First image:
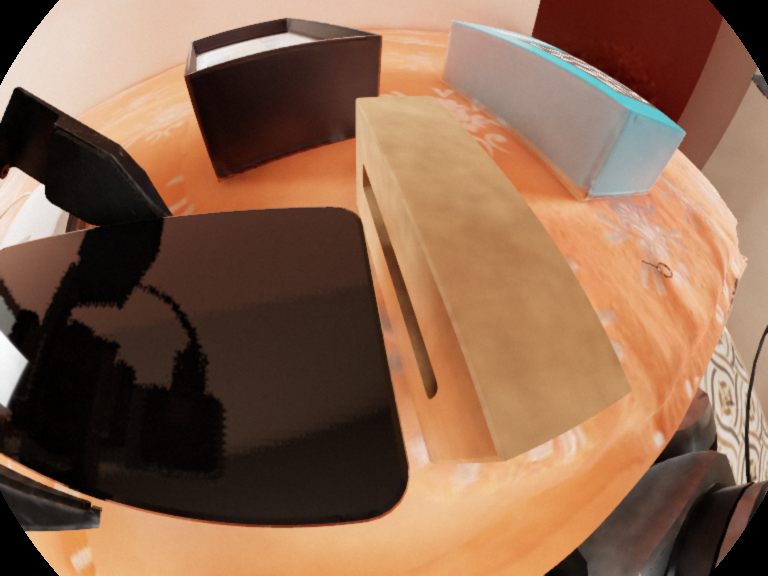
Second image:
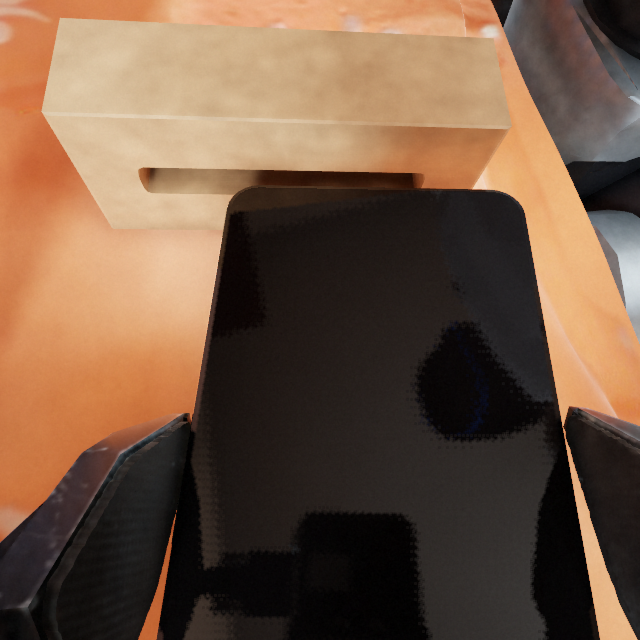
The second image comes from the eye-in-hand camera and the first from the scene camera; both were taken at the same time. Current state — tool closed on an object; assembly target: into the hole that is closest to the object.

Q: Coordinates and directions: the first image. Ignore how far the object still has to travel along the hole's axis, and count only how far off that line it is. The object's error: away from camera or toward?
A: Toward the camera.
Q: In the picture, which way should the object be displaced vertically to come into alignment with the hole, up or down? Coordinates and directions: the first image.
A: Up
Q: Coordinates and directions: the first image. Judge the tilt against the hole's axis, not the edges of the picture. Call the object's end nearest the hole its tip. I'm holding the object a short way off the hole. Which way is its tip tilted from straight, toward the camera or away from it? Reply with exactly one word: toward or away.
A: away
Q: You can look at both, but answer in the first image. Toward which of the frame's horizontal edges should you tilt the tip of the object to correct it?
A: Toward the top edge
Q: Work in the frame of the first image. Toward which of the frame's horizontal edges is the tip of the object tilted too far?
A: Toward the bottom edge
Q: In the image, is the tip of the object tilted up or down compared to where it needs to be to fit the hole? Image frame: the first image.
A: down
